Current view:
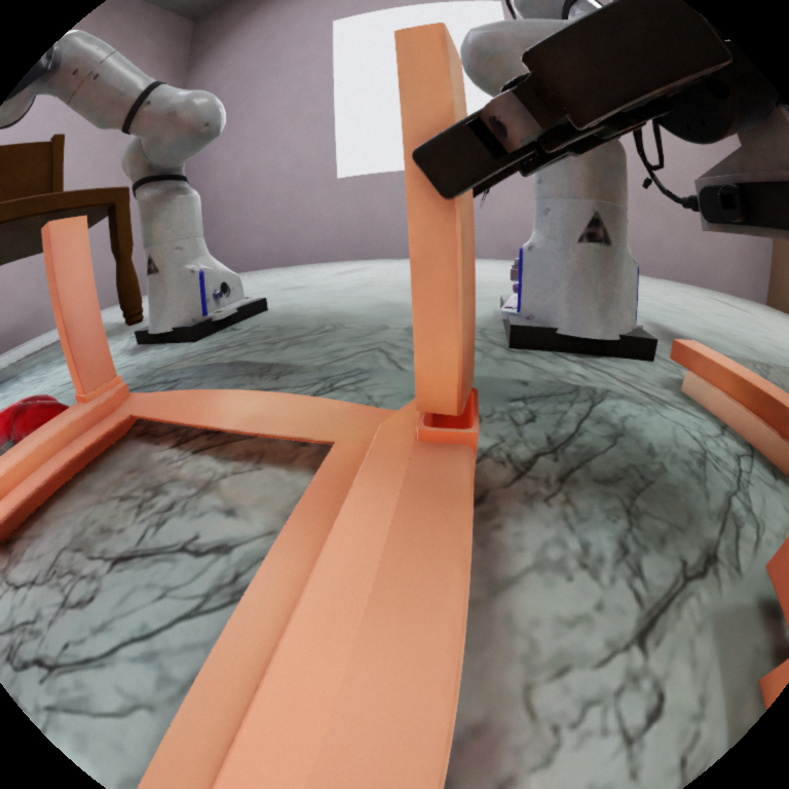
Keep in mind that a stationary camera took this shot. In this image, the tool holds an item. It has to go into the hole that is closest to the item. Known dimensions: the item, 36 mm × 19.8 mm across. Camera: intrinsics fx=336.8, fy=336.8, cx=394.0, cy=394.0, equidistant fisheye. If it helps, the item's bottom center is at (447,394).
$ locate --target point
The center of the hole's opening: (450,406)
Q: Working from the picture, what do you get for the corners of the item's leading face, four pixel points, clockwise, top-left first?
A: (435,377), (474,381), (461,416), (414,410)

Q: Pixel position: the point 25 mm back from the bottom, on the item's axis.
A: (447,341)

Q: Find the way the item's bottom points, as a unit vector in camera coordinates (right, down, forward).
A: [0.06, 0.90, 0.43]

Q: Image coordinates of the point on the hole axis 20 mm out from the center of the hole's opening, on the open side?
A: (451,362)

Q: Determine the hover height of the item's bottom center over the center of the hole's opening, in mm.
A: 0.2

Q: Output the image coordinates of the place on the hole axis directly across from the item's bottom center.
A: (450,405)

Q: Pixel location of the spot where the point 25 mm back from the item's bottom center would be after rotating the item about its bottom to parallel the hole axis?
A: (448,341)

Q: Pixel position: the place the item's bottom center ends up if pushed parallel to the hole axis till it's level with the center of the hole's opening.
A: (447,395)

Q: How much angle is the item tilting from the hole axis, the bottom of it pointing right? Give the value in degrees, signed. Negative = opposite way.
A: 1

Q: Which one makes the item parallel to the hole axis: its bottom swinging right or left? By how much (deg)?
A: 1 degree left

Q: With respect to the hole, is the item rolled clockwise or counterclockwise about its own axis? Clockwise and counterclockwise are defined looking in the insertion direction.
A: clockwise

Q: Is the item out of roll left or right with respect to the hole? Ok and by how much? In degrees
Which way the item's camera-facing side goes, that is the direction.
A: 9 degrees left

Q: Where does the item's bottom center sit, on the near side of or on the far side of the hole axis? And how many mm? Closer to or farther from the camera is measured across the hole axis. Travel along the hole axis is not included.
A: 10.4 mm to the far side

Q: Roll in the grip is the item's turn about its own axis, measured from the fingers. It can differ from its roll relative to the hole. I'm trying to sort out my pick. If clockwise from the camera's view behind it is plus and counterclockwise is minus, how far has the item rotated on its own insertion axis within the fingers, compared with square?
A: 9°

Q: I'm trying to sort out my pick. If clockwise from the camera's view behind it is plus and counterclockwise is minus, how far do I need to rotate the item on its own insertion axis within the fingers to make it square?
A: -9°

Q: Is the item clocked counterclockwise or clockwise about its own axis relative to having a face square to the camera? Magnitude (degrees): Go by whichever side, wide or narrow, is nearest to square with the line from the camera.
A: 12 degrees clockwise
